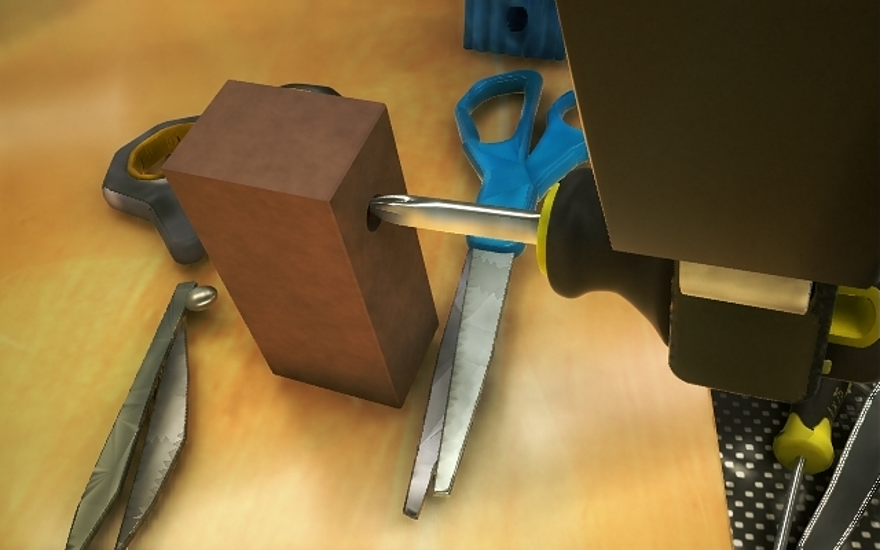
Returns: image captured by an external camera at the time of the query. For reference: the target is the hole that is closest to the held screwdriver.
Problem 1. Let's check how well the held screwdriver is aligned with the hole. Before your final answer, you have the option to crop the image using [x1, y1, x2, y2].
[280, 60, 520, 300]
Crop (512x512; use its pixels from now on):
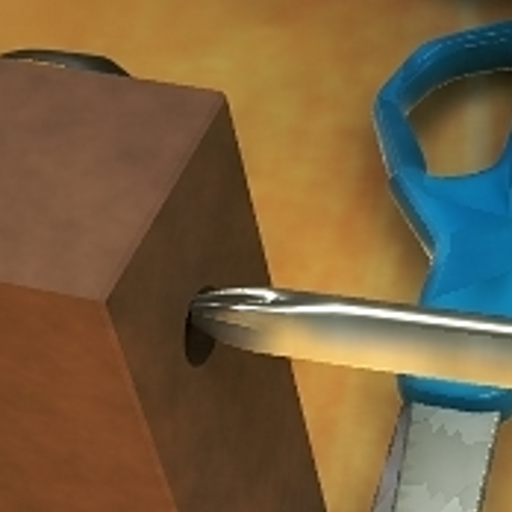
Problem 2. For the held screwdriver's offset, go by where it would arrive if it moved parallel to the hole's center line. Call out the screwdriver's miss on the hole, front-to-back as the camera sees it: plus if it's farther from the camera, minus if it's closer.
-4.6 mm
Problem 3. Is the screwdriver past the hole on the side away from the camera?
No
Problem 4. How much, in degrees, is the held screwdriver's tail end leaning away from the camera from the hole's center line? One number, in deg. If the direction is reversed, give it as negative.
-3.3
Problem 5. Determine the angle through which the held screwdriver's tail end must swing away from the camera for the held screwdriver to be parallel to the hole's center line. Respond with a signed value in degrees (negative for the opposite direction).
+3.3
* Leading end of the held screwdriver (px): [194, 310]
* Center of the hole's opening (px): [202, 326]
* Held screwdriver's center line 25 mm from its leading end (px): [448, 346]
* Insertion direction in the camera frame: [-0.92, -0.20, 0.32]
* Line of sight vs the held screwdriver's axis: 62.5 degrees
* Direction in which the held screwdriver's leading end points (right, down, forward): [-0.91, -0.16, 0.38]
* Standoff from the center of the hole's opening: 0.9 mm
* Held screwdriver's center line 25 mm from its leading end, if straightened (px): [450, 360]
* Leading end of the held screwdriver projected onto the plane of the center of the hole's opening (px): [185, 308]
